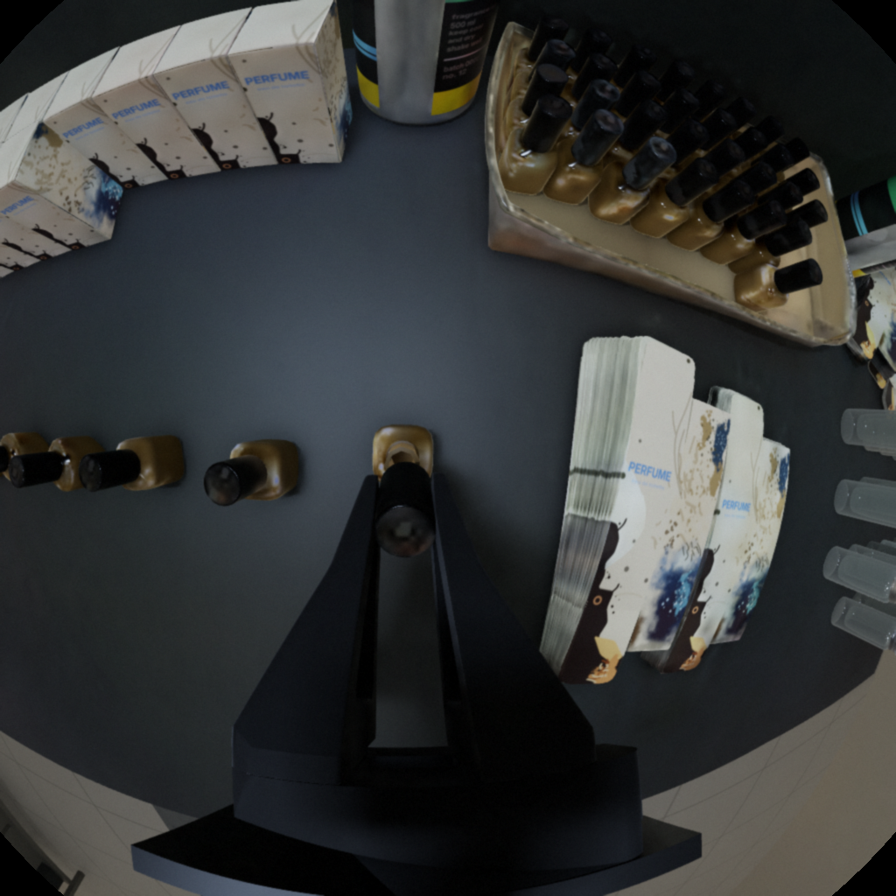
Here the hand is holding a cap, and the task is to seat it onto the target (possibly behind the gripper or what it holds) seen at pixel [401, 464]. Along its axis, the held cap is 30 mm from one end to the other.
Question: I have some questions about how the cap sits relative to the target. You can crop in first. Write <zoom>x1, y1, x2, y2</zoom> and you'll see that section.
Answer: <zoom>320, 410, 470, 560</zoom>
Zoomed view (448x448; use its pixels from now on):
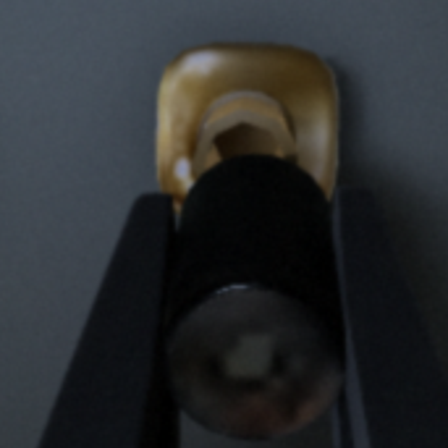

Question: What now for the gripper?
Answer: Tilt the cap's rear end 14° up in the image, pivoting on its leading end. Shift the cap 1.3 mm left and 5.1 mm up in the image. Then guide it straight on.
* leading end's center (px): (256, 222)
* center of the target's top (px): (244, 161)
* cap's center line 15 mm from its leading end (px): (255, 286)
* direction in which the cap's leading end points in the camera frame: [-0.09, -0.31, 0.95]
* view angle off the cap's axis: 23°

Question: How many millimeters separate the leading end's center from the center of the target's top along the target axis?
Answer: Unclear when looking along the axis: roughly 2 to 16 mm. A look from the side would help.
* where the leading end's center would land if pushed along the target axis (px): (256, 206)
